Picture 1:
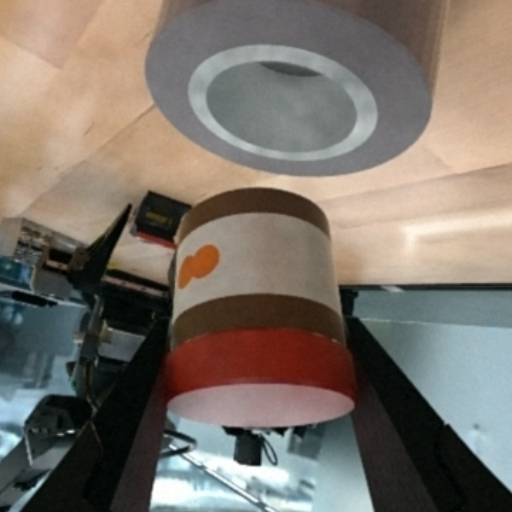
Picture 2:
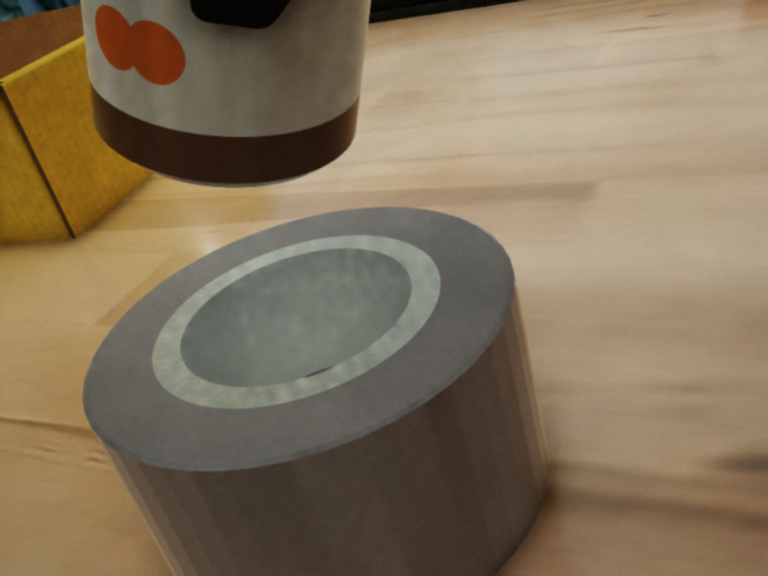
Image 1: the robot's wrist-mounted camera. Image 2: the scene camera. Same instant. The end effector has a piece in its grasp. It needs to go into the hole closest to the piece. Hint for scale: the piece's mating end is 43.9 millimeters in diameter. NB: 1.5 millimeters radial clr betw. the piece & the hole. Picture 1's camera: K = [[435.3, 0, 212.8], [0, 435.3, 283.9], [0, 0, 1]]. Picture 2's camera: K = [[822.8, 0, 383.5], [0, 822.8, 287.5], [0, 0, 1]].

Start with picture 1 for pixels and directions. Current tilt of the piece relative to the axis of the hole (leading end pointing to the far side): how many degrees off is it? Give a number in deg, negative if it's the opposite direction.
19
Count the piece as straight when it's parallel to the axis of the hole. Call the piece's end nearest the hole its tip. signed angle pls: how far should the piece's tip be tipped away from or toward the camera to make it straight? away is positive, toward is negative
-19°
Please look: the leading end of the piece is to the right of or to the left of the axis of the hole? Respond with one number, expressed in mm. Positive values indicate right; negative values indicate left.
0
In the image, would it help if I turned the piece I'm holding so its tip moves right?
Yes
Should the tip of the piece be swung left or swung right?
It should be swung right.
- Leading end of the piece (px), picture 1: [252, 232]
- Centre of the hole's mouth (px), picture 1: [278, 113]
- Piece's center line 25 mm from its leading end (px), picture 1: [255, 308]
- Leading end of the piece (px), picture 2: [228, 124]
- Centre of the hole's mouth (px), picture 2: [295, 310]
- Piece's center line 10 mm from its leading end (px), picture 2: [228, 70]
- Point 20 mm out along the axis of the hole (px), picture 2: [263, 221]
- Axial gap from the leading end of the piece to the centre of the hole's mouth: 39 mm
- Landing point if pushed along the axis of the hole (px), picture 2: [295, 310]
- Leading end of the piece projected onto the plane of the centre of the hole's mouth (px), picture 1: [279, 114]
